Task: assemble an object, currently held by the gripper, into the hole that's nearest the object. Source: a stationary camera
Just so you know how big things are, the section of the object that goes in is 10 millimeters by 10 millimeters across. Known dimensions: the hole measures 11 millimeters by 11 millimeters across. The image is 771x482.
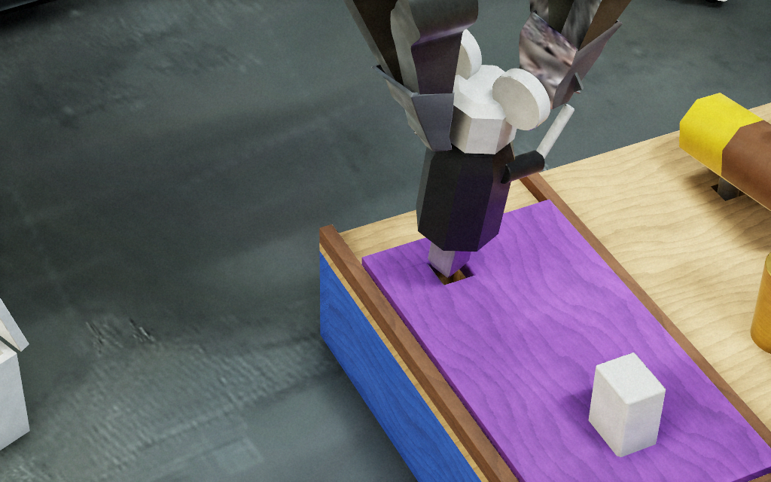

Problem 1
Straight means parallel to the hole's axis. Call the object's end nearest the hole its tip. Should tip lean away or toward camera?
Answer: toward
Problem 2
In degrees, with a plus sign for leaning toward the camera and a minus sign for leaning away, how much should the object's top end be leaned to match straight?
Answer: -10°
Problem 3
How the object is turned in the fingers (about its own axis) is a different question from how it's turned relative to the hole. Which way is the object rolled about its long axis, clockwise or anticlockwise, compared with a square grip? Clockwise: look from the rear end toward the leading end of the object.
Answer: anticlockwise
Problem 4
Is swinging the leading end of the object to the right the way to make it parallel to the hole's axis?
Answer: yes
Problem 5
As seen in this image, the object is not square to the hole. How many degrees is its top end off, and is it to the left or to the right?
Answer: 6 degrees, to the right
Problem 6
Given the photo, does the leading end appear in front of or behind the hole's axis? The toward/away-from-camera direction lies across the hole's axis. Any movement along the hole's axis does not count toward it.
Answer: in front
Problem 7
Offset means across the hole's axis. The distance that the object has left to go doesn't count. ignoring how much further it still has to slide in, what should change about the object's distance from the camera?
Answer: make it farther
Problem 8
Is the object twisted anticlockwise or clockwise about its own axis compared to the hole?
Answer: anticlockwise
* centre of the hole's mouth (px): (450, 268)
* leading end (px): (446, 266)
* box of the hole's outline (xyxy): [427, 253, 474, 284]
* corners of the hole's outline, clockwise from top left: (427, 262), (458, 253), (474, 274), (443, 284)
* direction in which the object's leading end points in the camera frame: [-0.11, 0.63, 0.77]
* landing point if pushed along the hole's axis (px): (446, 270)
